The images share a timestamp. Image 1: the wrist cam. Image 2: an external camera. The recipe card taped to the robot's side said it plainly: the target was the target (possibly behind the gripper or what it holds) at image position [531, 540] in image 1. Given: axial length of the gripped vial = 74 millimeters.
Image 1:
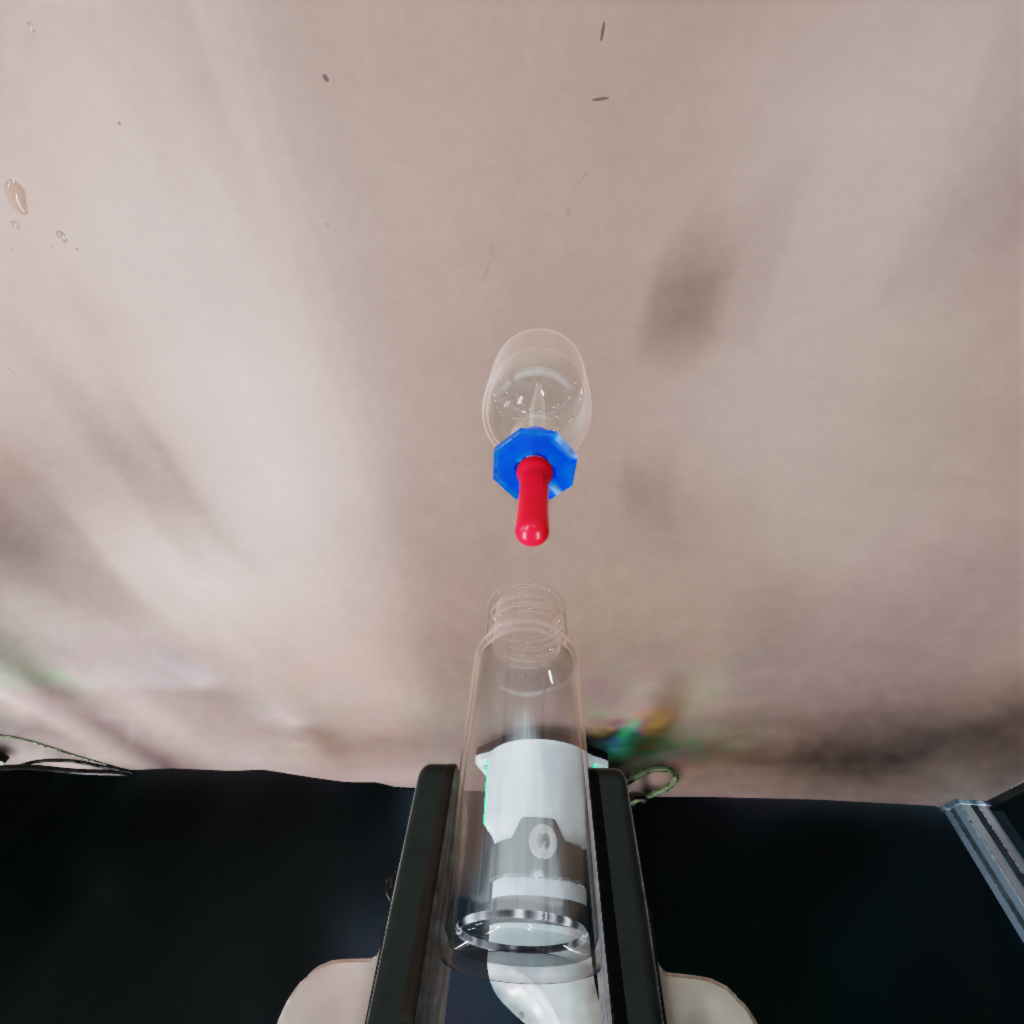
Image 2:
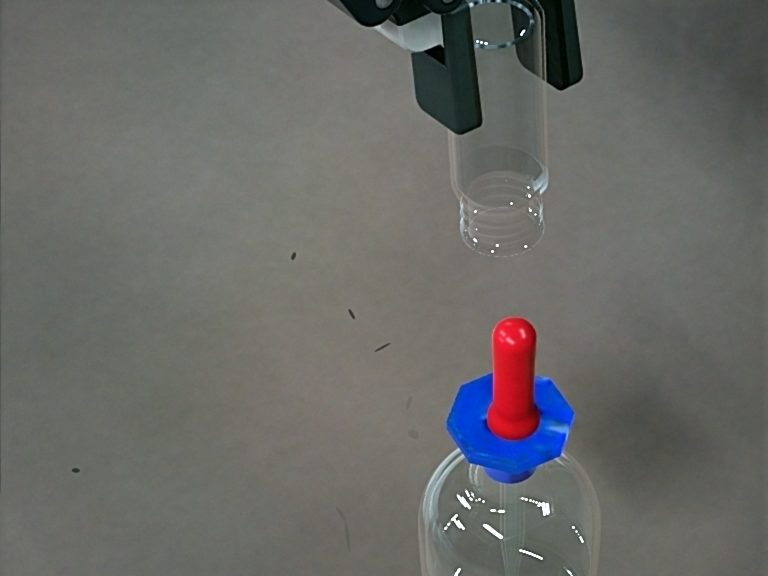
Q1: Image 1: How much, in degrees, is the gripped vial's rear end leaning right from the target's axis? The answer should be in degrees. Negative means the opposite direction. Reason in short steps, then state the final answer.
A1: Leading end at (526, 607)
50 mm back along its center line: (523, 794)
If it were straight, that would be at (517, 804)
The difference has a component of 6.0 px right
At about 4.92 px/mm, that's 6.0 / 4.92 = 1.2 mm
Its rear end leans asin(1.2 / 50) = 1° that way, so its leading end points left
Final answer: 1
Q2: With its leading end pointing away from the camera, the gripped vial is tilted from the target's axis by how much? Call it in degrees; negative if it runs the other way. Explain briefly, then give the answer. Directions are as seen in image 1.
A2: Leading end at (526, 607)
50 mm back along its center line: (523, 794)
If it were straight, that would be at (517, 804)
The difference has a component of 9.2 px closer to the camera
At about 1.59 px/mm, that's 9.2 / 1.59 = 5.8 mm
Its rear end leans asin(5.8 / 50) = 7° that way, so its leading end points farther from the camera
Final answer: 7
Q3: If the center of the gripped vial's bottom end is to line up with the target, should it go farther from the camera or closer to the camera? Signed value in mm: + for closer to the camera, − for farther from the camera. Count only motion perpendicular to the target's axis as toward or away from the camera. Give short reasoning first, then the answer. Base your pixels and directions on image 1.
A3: Image 1: leading end at (526, 607), target at (531, 540)
Image 2: leading end at (502, 230), target at (514, 325)
Let g be the gap along the axis, d the offset away from image 1's camera, and s the offset to the right in image 1
s ≈ -0.4 mm
In image 1 it looks 19.8 mm out along the axis: 0.7 g + 0.71 d = 19.8
In image 2 it looks 26.2 mm out along the axis: 0.65 g - 0.64 d + 0.4 s = 26.2
Solving: g = 34.5 mm, d = -6.1 mm
Final answer: -6.1
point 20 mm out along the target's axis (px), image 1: (529, 583)
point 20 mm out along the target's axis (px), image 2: (515, 279)
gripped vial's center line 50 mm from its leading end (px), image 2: (495, 86)
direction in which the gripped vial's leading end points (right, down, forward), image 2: [0.07, 0.74, 0.67]
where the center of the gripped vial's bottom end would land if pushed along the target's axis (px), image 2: (502, 312)
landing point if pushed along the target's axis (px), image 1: (530, 528)
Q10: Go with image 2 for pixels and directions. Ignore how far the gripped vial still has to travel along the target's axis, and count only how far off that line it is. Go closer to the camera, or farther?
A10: Closer.
